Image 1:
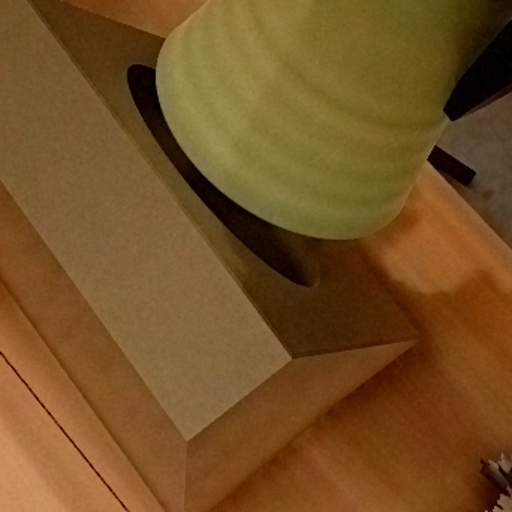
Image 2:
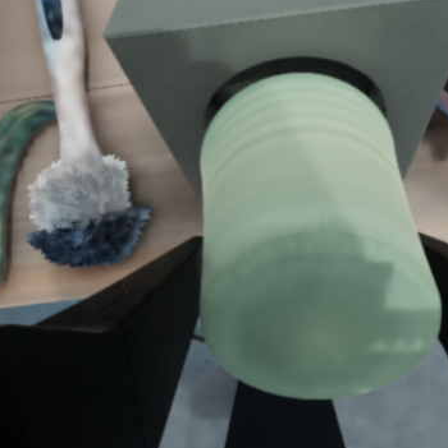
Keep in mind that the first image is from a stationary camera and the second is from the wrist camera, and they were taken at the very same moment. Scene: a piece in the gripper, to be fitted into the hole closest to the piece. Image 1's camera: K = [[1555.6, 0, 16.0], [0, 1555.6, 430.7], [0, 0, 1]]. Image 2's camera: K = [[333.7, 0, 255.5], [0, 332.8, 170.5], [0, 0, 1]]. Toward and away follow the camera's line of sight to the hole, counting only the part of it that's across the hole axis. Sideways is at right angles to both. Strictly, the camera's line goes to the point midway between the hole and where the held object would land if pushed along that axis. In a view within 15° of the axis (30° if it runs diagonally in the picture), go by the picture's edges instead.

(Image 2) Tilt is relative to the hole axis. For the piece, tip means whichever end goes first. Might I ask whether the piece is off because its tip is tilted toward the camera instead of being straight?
No

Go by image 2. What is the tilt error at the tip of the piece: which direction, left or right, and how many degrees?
Left, 2°

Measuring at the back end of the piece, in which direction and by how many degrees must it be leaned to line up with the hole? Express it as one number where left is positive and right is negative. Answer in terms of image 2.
+2°
